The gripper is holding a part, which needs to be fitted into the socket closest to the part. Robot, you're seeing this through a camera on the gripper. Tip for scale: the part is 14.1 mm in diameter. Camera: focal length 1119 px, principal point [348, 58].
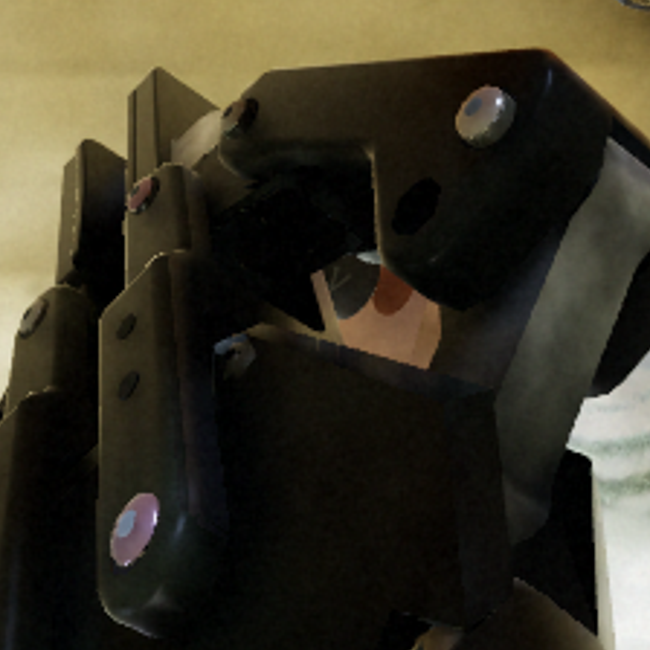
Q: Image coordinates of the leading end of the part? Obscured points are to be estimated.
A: [361, 290]
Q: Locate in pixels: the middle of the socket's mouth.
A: [395, 276]
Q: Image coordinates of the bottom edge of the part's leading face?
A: [343, 322]
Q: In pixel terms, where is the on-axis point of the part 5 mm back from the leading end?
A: [341, 277]
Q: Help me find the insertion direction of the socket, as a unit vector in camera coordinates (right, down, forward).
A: [0.81, 0.37, 0.44]
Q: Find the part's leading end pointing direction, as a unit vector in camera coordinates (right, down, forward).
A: [0.73, 0.55, 0.41]
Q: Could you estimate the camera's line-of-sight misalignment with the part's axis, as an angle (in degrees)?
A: 59
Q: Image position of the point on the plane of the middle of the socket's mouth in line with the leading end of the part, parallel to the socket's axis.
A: [394, 301]
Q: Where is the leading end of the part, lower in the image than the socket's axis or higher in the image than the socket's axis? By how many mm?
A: 4.5 mm lower
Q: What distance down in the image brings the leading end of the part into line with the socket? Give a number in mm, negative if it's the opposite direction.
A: -4.5
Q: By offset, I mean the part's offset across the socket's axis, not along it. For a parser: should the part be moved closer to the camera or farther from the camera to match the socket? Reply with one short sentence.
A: It should be moved farther from the camera.
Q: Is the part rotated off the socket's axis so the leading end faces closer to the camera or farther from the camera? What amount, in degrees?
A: 0 degrees
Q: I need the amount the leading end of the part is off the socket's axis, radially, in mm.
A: 5.2
